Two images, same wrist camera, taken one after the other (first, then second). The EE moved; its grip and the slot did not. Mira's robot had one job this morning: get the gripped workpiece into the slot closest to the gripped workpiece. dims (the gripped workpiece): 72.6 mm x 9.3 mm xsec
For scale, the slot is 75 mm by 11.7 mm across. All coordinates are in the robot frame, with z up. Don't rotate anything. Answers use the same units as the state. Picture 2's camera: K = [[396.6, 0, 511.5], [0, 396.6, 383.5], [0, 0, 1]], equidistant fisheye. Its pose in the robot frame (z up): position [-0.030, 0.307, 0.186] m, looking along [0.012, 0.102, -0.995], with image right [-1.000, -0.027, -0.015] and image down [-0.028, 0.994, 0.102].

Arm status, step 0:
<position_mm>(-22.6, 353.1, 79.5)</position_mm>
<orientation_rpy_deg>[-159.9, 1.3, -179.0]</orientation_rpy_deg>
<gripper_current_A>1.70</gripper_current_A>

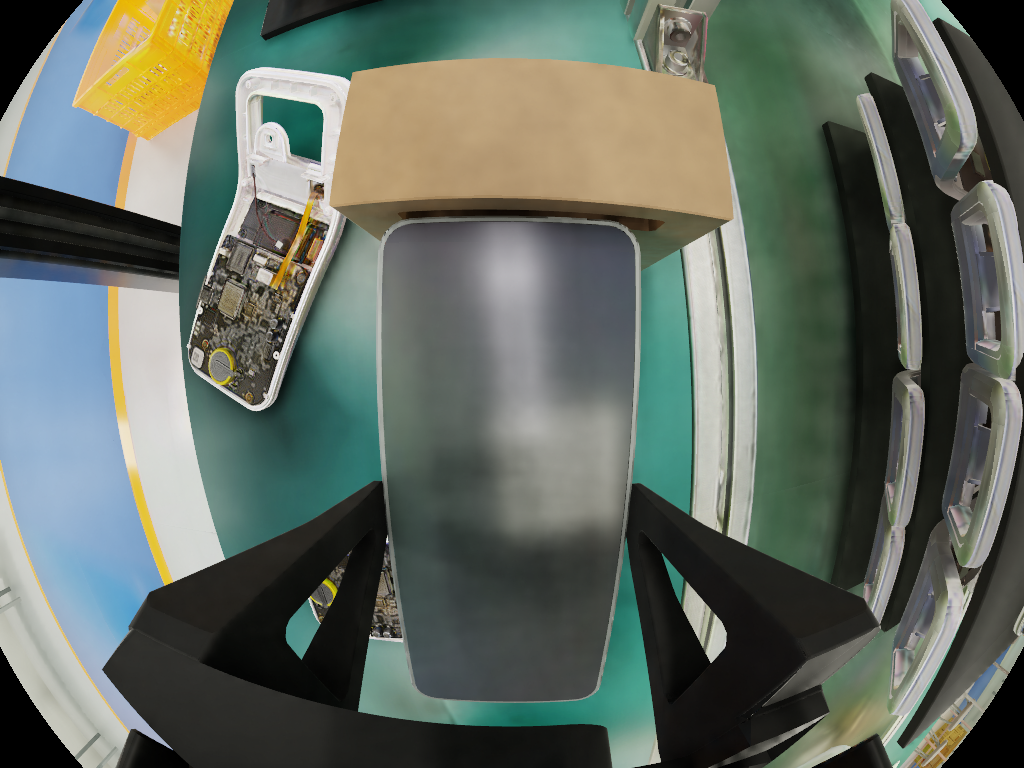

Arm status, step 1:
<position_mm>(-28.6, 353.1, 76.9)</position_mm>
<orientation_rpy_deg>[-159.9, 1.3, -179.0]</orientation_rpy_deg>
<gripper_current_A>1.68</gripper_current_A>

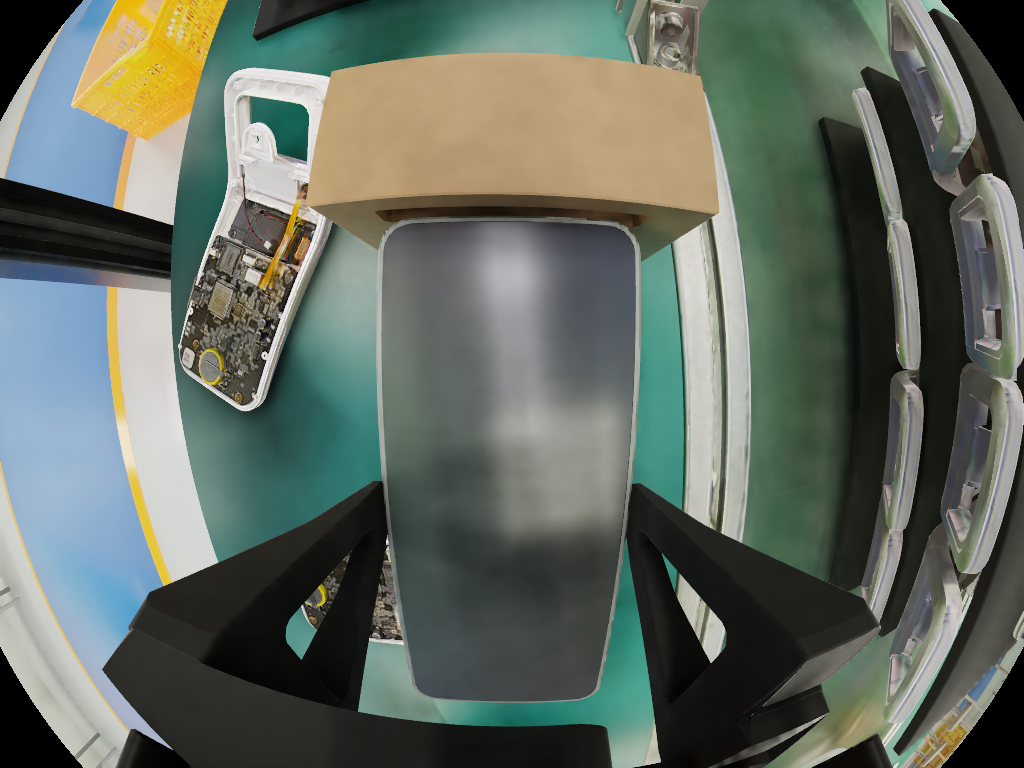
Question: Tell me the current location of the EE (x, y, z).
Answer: (-28.6, 353.1, 76.9)

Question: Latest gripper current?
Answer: 1.68 A
